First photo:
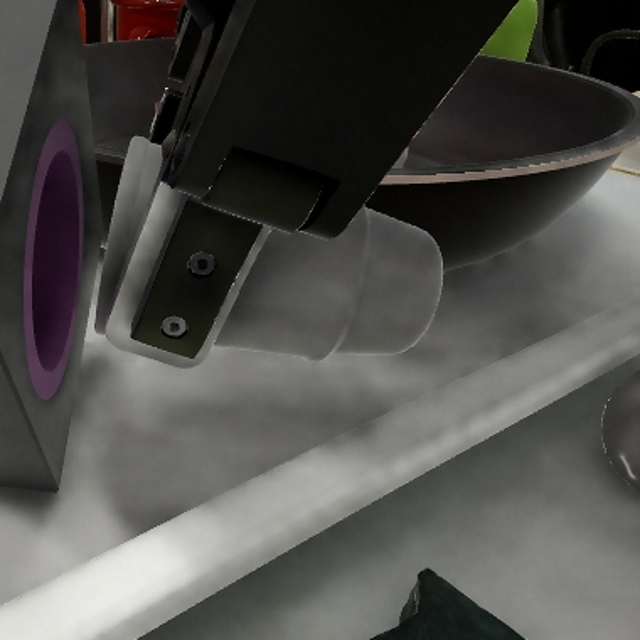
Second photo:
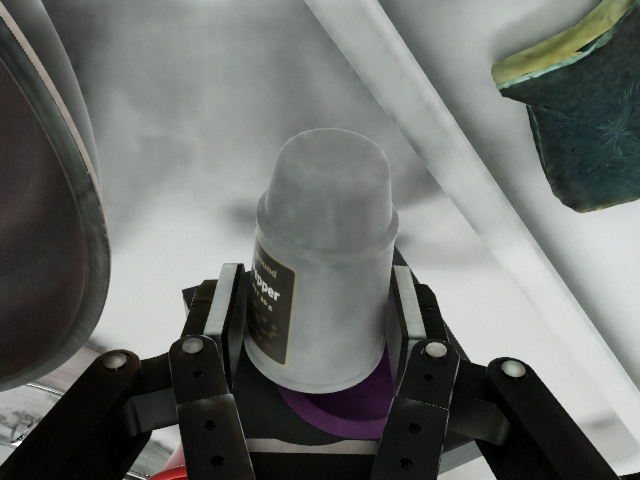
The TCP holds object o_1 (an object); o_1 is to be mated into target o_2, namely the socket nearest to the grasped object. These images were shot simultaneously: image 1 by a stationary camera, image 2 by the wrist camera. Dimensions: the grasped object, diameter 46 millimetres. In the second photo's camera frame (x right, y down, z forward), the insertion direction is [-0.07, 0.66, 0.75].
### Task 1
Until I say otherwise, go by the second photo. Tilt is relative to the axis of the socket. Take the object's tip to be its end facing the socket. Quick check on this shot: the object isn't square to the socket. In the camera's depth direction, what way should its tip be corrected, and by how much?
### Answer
Away from the camera, 8°

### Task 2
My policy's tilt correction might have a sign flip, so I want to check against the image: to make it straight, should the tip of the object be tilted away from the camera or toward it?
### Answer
The tip should be tilted away from the camera.

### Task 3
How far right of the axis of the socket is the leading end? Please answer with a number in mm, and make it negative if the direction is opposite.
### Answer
-15.0

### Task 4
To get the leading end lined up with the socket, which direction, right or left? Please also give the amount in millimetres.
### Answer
right, 15.0 mm
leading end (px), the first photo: (114, 236)
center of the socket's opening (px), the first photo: (59, 262)
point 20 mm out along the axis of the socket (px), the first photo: (151, 269)
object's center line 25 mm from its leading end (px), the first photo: (221, 257)
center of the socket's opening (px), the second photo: (356, 354)
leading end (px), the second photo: (314, 334)
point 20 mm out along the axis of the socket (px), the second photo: (364, 322)
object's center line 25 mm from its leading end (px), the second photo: (320, 280)
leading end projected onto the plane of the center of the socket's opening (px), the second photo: (312, 350)
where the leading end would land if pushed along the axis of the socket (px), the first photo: (72, 233)

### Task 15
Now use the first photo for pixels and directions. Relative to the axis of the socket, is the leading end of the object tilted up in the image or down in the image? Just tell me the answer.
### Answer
up

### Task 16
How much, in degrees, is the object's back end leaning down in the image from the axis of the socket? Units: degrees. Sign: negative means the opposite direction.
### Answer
7
